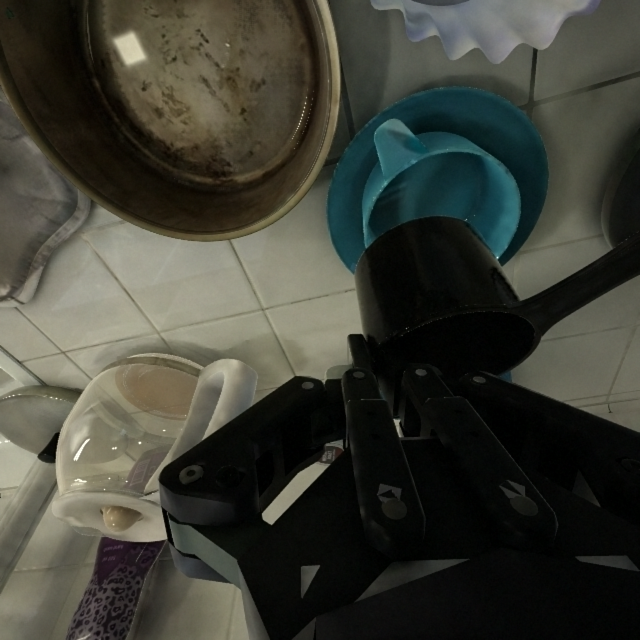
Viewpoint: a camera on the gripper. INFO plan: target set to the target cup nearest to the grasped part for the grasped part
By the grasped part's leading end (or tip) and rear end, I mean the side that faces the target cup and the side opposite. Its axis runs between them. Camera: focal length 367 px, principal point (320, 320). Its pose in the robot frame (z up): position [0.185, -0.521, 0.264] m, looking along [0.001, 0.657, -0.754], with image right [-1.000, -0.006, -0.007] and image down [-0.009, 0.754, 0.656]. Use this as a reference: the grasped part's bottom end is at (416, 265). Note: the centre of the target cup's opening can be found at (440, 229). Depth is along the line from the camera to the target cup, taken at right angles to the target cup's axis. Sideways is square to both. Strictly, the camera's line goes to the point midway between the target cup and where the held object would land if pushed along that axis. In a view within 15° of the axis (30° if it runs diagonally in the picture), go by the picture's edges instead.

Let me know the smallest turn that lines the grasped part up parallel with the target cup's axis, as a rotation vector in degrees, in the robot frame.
[13, 6, 0]
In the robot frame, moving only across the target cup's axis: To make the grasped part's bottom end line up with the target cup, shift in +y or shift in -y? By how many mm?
-y, 3 mm
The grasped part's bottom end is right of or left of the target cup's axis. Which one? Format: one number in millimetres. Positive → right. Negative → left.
-20
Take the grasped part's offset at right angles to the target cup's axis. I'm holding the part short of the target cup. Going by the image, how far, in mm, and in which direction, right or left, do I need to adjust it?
20 mm, right
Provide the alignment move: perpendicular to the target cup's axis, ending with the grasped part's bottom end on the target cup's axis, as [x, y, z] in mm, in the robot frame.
[-21.0, -3.2, 0.0]
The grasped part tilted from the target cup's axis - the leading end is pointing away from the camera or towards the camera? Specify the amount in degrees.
Towards, 13.9 deg
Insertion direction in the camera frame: [0.01, -0.66, 0.75]
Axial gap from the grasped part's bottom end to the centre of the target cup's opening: 36 mm
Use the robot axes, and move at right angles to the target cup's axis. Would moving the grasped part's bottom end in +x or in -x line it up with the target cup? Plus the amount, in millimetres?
-x, 21 mm
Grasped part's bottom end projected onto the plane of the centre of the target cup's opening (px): (405, 233)
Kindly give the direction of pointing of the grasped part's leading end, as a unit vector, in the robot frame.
[0.11, -0.22, -0.97]
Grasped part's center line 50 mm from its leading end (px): (443, 341)
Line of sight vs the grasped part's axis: 49.1 deg
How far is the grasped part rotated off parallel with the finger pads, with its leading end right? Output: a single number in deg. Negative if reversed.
-3.4
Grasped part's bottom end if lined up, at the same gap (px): (456, 260)
